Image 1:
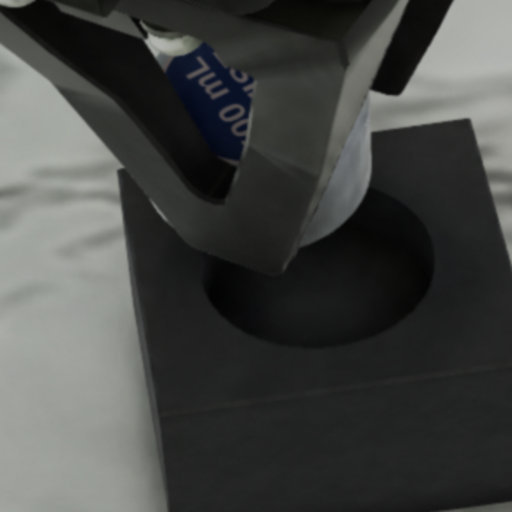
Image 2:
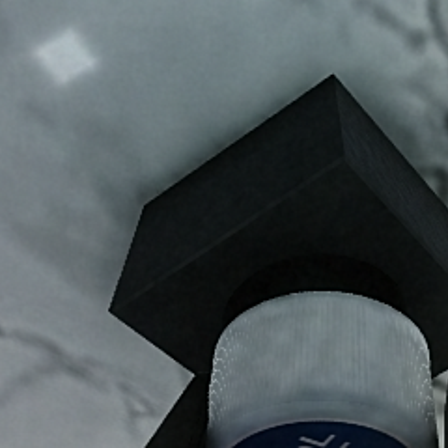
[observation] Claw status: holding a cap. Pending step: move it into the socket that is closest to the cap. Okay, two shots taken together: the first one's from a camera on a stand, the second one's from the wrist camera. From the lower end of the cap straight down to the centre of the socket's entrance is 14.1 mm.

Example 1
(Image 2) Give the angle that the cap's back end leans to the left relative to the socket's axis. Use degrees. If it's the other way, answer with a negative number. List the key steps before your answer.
Leading end at (322, 362)
10 mm back along its center line: (320, 432)
If it were straight, that would be at (325, 428)
The difference has a component of 5.6 px to the left
At about 7.77 px/mm, that's 5.6 / 7.77 = 0.7 mm
Its back end leans asin(0.7 / 10) = 4° that way, so its leading end points to the right
So: 4

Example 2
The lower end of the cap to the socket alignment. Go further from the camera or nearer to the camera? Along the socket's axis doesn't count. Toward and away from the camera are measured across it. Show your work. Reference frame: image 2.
Image 2: leading end at (322, 362), socket at (316, 326)
Image 1: leading end at (256, 166), socket at (317, 262)
Let g be the gap along the axis, d the offset away from image 2's camera, and s the offset to the right in image 2
s ≈ 0.7 mm
In image 2 it looks 4.8 mm out along the axis: 0.75 g + 0.66 d = 4.8
In image 1 it looks 13.3 mm out along the axis: 0.7 g - 0.34 d + 0.63 s = 13.3
Solving: g = 14.1 mm, d = -8.8 mm
So: further

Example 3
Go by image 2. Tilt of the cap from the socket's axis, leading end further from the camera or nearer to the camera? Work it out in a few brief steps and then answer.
If it were straight, the cap would be seen about 51° from end-on
It's seen about 56° from end-on
Its back end leans 56 - 51 = 5° further from the camera, so its leading end points nearer to the camera
So: nearer
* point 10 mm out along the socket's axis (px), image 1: (313, 209)
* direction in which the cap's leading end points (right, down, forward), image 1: [0.08, 0.61, 0.79]
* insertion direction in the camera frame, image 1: [0.12, 0.69, 0.72]
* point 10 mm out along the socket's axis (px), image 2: (318, 377)
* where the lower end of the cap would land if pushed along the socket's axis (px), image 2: (318, 288)
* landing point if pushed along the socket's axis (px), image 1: (262, 240)

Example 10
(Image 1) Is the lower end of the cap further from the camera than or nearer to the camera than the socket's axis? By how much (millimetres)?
4.8 mm further

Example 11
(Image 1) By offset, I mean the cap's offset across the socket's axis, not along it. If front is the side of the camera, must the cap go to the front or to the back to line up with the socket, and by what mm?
To the front, 4.8 mm.
